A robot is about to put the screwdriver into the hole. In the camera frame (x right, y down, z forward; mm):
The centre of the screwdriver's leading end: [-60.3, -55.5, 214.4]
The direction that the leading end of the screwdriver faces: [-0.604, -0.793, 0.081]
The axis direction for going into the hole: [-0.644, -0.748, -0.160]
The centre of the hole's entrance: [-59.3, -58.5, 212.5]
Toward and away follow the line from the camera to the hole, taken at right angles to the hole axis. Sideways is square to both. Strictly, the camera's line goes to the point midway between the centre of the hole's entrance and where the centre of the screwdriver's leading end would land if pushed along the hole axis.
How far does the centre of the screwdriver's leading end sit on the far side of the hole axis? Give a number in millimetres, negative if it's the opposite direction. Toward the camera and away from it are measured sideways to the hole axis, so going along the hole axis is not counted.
1.8
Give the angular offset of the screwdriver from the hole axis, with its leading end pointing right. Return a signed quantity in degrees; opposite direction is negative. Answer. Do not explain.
4
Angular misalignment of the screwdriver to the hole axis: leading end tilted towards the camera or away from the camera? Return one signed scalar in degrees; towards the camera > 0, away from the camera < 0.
-14
